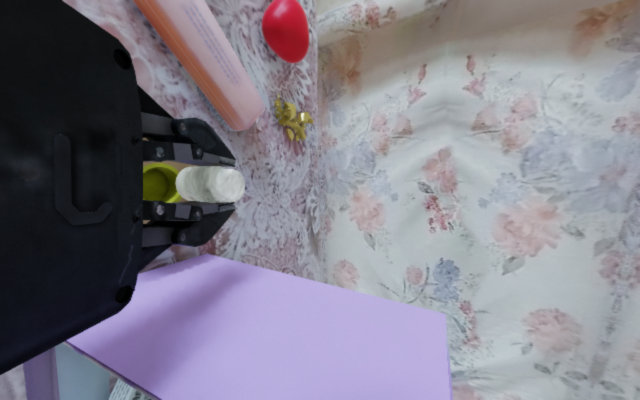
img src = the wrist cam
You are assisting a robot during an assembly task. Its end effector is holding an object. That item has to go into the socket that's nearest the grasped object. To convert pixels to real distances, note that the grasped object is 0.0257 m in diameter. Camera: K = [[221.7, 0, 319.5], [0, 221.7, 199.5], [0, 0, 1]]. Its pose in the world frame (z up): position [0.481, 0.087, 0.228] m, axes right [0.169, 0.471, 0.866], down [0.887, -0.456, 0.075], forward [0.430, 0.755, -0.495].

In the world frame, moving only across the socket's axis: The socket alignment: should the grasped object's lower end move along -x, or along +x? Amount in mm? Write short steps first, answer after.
Move toward the bottom of the picture ≈ 3.7 mm, along [0.88, -0.48, 0.00]
Move to the far side ≈ -9.2 mm, along [0.48, 0.88, 0.00]
x: 3.7 × 0.88 + -9.2 × 0.48 = -1.2 mm
Final answer: 1.2 mm -x

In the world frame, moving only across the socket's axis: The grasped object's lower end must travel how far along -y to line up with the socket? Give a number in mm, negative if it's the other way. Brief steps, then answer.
Move toward the bottom of the picture ≈ 3.7 mm, along [0.88, -0.48, 0.00]
Move to the far side ≈ -9.2 mm, along [0.48, 0.88, 0.00]
y: 3.7 × -0.48 + -9.2 × 0.88 = -9.9 mm
Final answer: +9.9

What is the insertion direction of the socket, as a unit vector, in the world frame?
[0.00, 0.00, -1.00]

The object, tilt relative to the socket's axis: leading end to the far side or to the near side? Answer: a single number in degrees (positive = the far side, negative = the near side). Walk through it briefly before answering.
If it were straight, the object would be seen about 30° from end-on
It's seen about 32° from end-on
Its back end leans 32 - 30 = 2° to the far side, so its leading end points to the near side
Final answer: -2

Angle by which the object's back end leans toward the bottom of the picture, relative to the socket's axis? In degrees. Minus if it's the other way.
-1

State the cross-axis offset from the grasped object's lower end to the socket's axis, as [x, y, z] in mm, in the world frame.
[-1.1, -9.8, 0.0]

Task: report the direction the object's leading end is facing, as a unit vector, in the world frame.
[0.00, -0.04, -1.00]

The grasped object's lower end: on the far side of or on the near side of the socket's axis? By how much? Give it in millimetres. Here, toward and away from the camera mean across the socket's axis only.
9.2 mm to the far side

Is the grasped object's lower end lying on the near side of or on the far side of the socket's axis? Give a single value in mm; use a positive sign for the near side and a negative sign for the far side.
-9.2

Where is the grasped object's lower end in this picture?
(192, 183)

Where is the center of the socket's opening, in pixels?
(161, 186)

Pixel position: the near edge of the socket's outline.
(137, 184)

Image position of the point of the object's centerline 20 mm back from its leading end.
(209, 184)

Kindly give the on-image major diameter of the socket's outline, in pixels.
43

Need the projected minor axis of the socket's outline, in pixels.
38

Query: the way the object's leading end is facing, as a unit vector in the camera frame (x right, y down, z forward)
[-0.88, -0.06, 0.47]

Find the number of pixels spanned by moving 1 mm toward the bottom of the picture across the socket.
1.3

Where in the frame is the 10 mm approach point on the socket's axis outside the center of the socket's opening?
(168, 186)

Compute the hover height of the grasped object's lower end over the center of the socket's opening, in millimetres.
25.1

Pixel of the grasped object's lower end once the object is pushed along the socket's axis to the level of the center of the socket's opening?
(174, 182)
